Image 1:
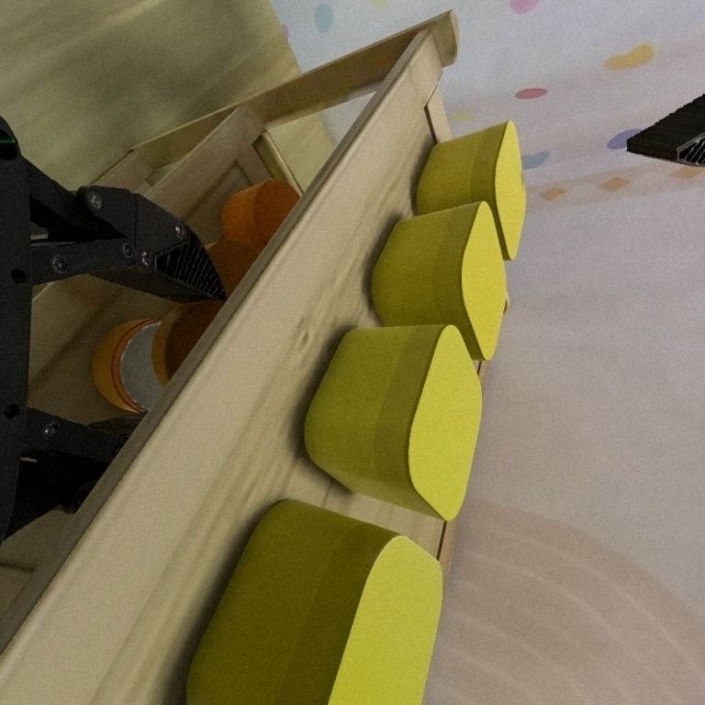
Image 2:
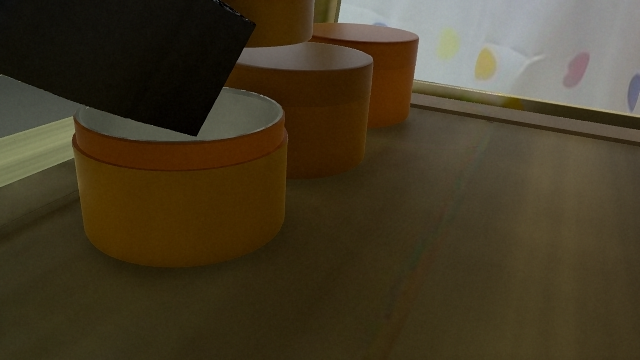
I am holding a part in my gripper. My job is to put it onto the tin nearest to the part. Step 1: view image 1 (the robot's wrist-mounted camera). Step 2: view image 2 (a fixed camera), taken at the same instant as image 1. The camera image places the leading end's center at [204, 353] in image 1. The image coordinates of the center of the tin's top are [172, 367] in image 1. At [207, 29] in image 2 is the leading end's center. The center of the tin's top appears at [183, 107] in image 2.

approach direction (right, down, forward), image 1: [-0.82, -0.02, 0.57]
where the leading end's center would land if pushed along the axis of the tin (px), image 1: [184, 353]
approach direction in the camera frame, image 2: [-0.06, 0.92, 0.39]
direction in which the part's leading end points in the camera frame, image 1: [-0.83, 0.00, 0.56]
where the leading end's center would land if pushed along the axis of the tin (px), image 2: [208, 99]
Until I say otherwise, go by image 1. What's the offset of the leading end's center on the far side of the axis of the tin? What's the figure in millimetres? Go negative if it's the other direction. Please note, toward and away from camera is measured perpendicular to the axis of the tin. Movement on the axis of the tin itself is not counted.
6
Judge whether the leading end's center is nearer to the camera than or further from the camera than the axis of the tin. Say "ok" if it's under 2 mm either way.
further
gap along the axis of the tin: 18 mm
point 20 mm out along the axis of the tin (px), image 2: [180, 24]
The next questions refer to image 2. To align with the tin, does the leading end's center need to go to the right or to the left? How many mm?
left, 6 mm
